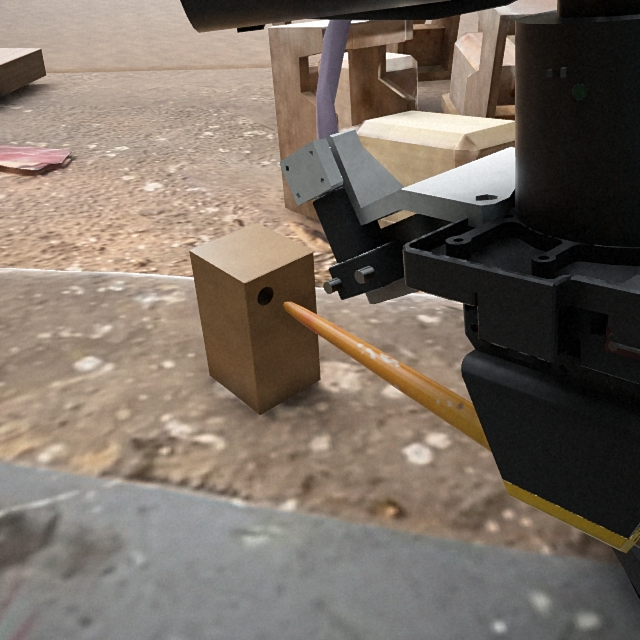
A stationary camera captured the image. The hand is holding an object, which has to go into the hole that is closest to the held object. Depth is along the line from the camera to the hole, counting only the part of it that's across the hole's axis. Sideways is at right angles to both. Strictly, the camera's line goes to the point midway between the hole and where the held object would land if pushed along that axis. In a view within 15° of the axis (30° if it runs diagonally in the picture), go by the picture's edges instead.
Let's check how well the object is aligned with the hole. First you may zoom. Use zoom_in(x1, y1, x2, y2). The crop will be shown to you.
zoom_in(250, 250, 350, 350)
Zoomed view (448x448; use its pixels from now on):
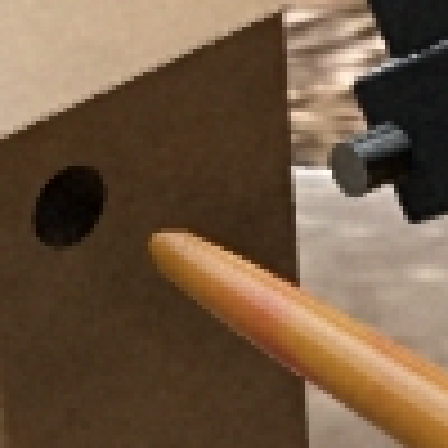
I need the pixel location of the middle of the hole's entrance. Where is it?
(69,206)
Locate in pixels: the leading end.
(156,241)
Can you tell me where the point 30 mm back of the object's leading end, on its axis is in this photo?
(375,379)
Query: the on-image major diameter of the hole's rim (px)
91 px
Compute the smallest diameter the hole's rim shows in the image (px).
64 px
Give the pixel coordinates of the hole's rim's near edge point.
(41,190)
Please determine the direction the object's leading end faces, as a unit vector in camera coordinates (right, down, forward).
[-0.68, -0.42, 0.60]
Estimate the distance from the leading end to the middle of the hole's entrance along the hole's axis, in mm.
5.7 mm
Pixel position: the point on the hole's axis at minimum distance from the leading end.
(107,229)
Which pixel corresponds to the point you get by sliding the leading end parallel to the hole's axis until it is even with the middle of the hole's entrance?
(118,219)
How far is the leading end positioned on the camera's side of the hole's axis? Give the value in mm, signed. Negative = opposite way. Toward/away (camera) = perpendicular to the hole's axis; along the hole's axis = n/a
-6.6
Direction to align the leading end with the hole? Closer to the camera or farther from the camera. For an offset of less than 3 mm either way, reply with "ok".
Closer
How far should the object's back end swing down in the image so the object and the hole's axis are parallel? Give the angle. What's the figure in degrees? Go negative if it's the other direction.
-1
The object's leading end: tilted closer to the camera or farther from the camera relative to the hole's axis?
Closer
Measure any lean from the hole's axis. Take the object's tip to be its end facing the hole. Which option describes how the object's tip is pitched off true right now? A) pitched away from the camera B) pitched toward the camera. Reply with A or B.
B
